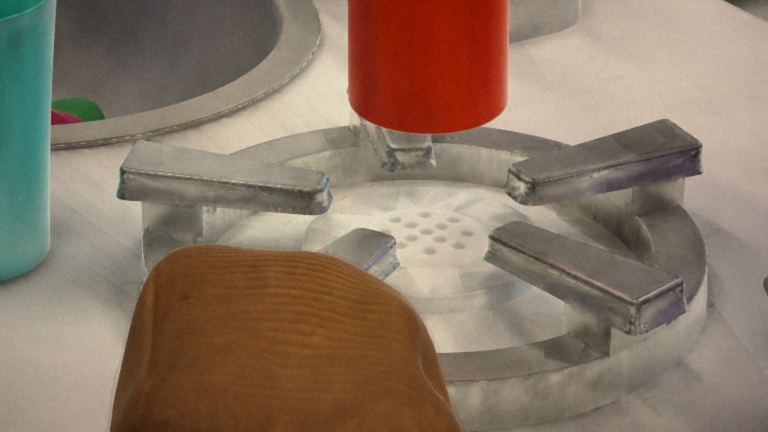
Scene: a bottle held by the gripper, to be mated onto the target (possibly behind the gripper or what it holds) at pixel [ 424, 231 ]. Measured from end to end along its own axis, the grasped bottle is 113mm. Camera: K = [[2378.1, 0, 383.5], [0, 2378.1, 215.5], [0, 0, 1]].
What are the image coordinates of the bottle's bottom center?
(428, 102)
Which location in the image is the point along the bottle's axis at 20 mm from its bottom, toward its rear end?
(428, 19)
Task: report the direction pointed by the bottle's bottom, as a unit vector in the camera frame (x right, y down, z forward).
[0.00, 0.89, 0.46]
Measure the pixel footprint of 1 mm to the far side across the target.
2.0
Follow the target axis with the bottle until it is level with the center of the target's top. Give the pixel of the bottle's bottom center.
(424, 245)
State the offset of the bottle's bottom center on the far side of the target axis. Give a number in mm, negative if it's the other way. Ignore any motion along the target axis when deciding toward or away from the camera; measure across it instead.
-7
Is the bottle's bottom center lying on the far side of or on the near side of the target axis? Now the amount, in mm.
near side, 7 mm
